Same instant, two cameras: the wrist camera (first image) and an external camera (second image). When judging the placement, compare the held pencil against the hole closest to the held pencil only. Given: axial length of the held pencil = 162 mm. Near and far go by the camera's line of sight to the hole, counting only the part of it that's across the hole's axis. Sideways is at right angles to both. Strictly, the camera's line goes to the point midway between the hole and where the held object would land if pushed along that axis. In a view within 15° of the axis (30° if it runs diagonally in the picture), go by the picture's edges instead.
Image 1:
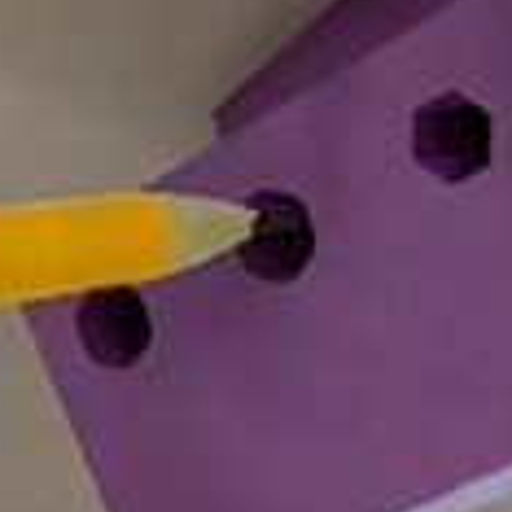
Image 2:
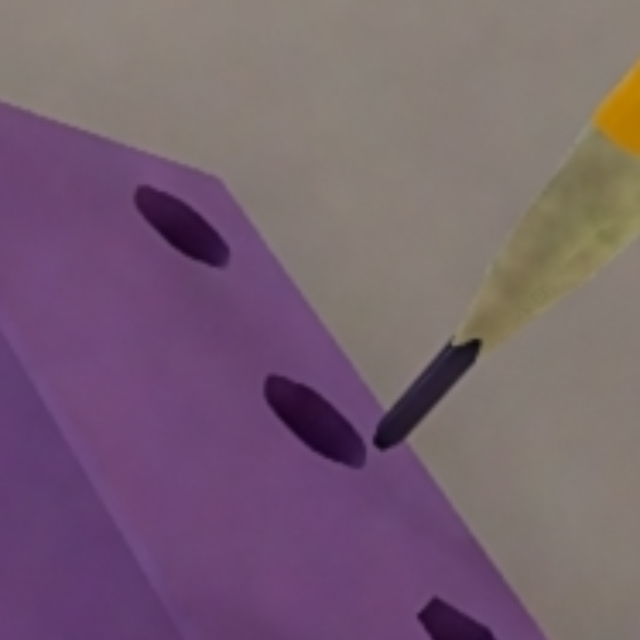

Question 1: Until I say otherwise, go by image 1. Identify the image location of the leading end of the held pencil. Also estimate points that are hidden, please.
(301, 214)

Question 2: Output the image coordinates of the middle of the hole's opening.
(273, 236)

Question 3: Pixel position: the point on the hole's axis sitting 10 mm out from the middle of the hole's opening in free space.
(215, 244)

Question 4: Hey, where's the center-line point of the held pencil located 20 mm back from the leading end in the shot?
(180, 230)

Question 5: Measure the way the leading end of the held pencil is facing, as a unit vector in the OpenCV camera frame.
[0.67, -0.02, 0.74]

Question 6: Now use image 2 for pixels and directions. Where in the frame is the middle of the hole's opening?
(315, 421)

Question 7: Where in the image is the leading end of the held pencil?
(377, 446)

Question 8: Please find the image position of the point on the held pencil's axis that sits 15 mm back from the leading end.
(525, 280)

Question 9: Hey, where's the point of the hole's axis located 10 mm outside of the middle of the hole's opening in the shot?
(408, 313)

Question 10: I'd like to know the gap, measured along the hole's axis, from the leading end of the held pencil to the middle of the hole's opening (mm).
2.7

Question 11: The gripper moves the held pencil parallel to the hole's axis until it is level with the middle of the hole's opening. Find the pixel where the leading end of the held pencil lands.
(352, 475)

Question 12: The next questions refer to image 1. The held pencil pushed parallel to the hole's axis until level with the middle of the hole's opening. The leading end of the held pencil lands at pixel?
(317, 212)

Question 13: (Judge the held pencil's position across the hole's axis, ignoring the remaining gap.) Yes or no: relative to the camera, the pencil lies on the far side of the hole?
No

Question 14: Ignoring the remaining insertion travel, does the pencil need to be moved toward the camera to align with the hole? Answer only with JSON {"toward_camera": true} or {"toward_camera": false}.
{"toward_camera": false}

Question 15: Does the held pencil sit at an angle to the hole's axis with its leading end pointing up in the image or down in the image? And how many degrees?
0 degrees
